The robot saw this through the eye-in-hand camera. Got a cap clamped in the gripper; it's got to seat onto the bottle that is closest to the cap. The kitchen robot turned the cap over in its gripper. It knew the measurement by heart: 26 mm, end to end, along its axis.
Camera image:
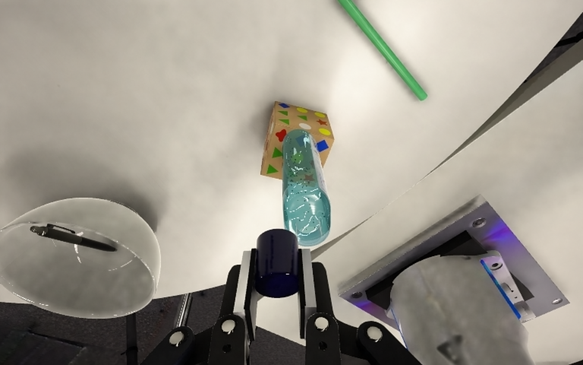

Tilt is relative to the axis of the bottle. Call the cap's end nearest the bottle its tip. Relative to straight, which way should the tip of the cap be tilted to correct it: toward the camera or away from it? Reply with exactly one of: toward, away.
away
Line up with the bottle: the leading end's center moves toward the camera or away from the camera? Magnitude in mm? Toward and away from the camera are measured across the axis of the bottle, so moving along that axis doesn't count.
9 mm away
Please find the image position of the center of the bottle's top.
(307, 223)
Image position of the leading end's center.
(277, 241)
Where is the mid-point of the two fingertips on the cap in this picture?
(279, 262)
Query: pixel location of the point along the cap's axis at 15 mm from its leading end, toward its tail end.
(278, 265)
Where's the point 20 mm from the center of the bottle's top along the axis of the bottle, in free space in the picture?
(310, 248)
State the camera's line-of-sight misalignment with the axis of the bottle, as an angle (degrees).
44
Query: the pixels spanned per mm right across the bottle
1.6
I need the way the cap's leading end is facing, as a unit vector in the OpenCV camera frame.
[-0.06, -0.65, 0.76]
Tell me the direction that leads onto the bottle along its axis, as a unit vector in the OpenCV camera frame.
[-0.04, -0.58, 0.81]
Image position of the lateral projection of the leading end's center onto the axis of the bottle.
(310, 251)
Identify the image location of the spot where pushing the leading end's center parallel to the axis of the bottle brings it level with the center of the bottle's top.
(277, 214)
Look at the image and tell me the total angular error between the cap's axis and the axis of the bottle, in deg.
5
